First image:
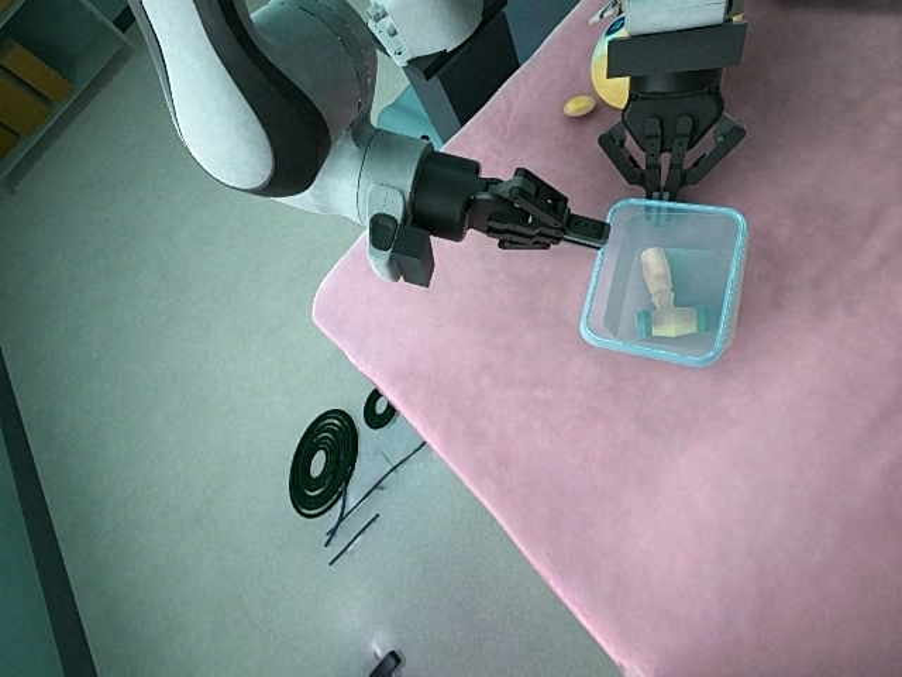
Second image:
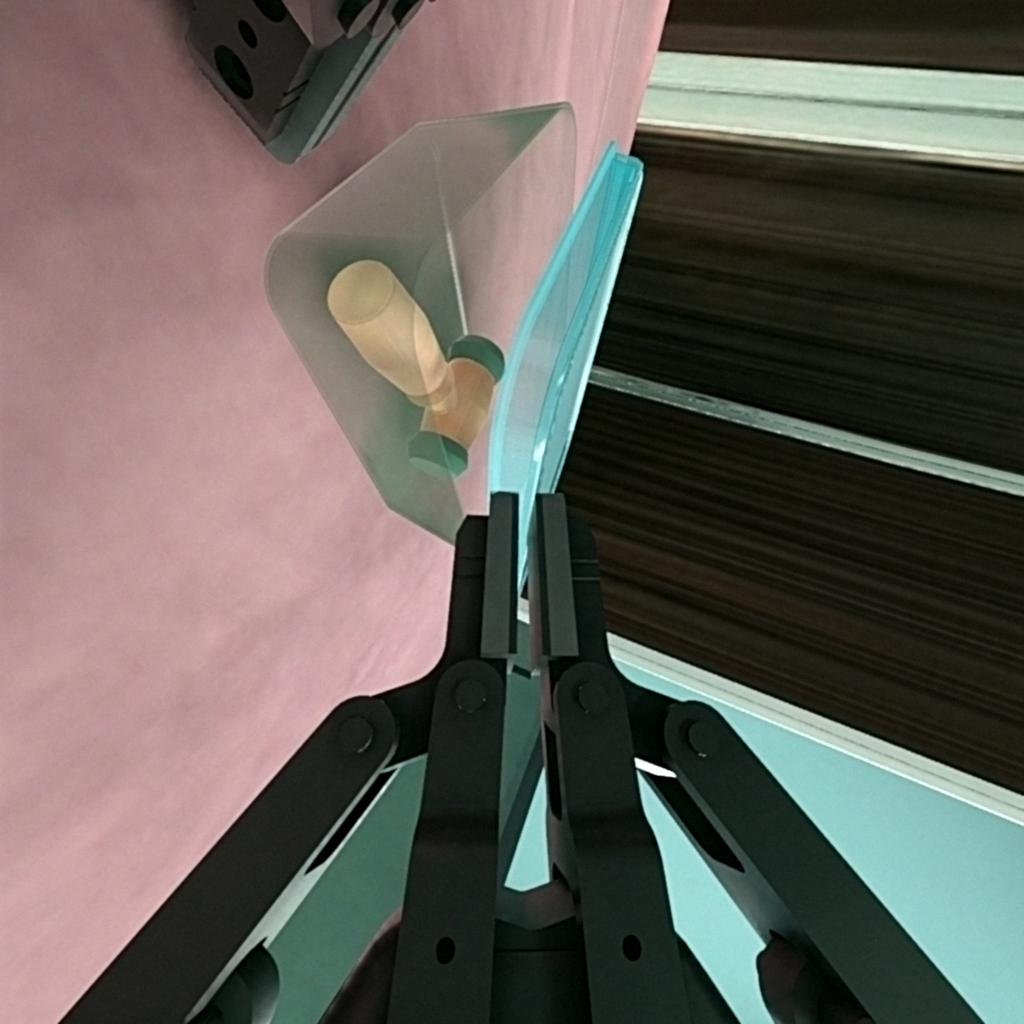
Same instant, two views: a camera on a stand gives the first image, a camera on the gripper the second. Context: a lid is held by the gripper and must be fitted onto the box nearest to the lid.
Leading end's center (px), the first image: (660, 278)
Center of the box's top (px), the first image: (674, 277)
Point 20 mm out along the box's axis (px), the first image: (675, 266)
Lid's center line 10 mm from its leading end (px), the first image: (661, 274)
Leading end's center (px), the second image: (539, 425)
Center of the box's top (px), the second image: (518, 379)
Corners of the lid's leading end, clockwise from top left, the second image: (621, 119), (552, 438), (485, 625), (490, 377)
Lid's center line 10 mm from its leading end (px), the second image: (565, 432)
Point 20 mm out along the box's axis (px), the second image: (570, 392)
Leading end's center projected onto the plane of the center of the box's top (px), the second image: (508, 416)
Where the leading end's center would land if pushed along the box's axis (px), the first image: (660, 285)
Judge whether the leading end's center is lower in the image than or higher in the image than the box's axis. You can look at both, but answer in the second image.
Lower
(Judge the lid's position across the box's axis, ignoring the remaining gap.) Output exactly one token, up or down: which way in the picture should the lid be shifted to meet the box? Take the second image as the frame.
up
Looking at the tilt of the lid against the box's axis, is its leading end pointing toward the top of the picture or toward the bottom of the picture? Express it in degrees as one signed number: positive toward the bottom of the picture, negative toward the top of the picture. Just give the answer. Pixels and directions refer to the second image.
-1
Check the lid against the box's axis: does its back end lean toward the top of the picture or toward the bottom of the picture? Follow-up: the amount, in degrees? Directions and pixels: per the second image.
Down, 1 degree
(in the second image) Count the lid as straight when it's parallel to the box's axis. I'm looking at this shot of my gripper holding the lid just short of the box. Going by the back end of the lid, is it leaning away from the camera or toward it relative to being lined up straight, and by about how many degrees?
Away from the camera, 8°
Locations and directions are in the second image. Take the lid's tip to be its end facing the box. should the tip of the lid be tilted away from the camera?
yes
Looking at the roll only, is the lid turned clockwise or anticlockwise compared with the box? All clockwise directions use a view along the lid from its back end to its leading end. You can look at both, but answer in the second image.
Clockwise
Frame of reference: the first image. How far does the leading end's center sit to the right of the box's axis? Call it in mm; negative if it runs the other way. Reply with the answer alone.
-11.2
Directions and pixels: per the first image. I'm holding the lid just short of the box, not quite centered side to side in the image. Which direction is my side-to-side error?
Leftward.
